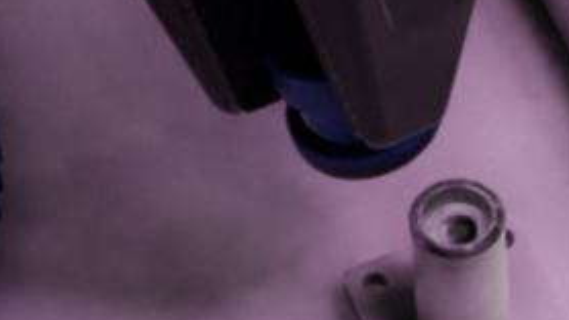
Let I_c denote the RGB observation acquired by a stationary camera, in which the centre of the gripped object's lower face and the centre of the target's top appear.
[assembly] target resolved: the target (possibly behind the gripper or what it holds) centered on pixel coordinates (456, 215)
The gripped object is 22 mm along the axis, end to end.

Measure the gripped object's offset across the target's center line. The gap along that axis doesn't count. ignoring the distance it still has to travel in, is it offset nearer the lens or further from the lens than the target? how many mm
further from the lens, 8.2 mm
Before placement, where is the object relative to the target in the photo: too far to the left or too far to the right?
It's too far to the left.
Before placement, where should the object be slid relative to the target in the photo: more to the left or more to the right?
It should be slid more to the right.
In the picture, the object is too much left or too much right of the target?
Too much left
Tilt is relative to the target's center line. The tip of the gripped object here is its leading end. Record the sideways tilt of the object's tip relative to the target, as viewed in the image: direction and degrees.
Right, 11°
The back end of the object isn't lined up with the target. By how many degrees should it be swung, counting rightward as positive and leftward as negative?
+11°
